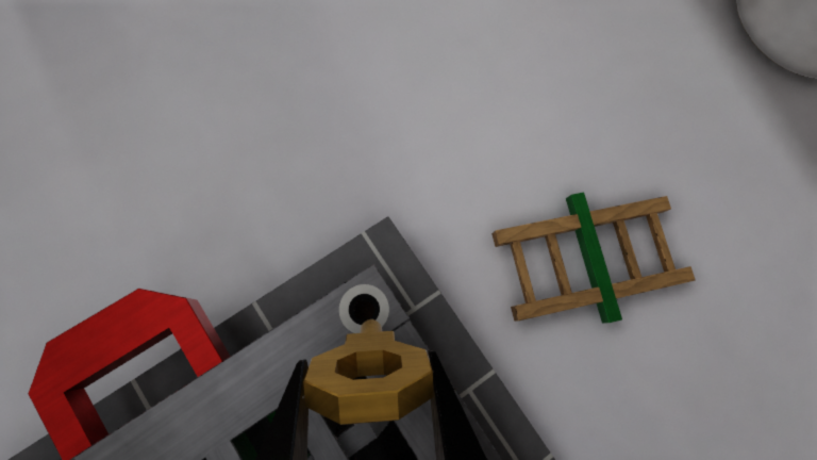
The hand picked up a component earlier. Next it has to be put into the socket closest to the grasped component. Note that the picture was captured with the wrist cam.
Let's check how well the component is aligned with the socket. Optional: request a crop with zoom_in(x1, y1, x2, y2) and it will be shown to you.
zoom_in(310, 270, 430, 390)
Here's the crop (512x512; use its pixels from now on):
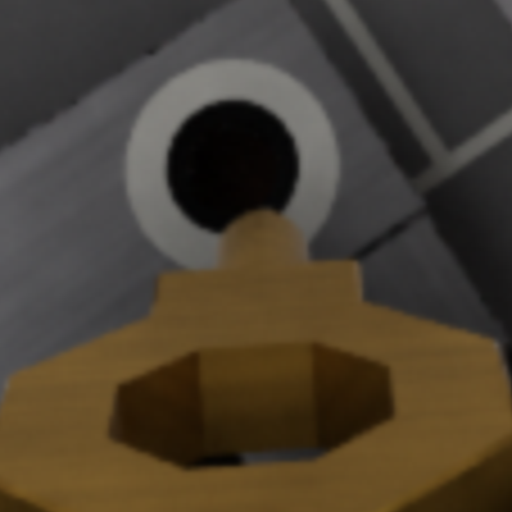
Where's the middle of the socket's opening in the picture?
(232, 167)
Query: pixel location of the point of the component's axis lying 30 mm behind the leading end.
(257, 435)
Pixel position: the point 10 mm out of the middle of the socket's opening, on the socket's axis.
(231, 159)
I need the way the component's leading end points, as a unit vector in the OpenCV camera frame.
[-0.07, -0.14, 0.99]
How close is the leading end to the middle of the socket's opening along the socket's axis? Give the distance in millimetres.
Hard to tell when looking along the axis: about 0 to 10 mm. A side view would settle it.
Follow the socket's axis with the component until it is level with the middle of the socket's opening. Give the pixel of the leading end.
(262, 237)
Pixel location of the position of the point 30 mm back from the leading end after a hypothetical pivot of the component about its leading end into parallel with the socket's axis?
(267, 225)
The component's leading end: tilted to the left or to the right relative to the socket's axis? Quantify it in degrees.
Right, 1°
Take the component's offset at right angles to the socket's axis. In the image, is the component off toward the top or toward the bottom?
Bottom
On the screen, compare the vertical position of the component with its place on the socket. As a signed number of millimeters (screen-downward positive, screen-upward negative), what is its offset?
+4.8 mm
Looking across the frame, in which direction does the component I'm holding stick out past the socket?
To the right.
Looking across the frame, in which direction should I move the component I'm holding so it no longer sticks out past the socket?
To the left.
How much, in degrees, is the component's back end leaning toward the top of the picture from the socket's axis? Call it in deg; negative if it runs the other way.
-20
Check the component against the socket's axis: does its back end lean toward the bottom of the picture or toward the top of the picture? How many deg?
Down, 20°
